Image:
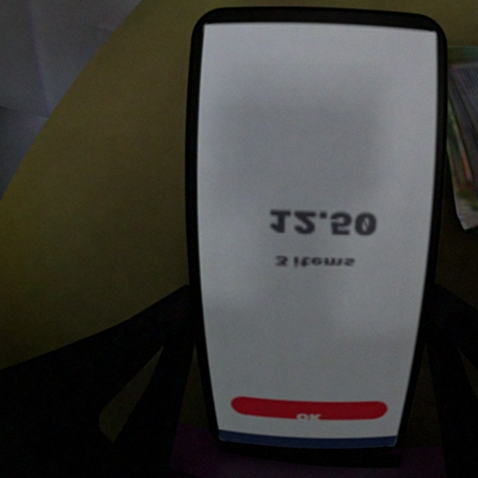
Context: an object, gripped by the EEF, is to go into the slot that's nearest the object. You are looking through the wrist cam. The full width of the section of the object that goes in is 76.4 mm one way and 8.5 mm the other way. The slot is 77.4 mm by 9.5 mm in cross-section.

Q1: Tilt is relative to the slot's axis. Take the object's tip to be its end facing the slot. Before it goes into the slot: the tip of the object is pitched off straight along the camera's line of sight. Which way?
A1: Away from the lens

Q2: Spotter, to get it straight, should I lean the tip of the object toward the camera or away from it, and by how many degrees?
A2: Toward the camera, 10°

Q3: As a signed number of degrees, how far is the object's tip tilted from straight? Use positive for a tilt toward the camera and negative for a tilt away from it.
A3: -10°

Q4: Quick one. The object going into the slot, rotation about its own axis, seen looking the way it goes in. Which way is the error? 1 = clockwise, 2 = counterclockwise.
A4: 2
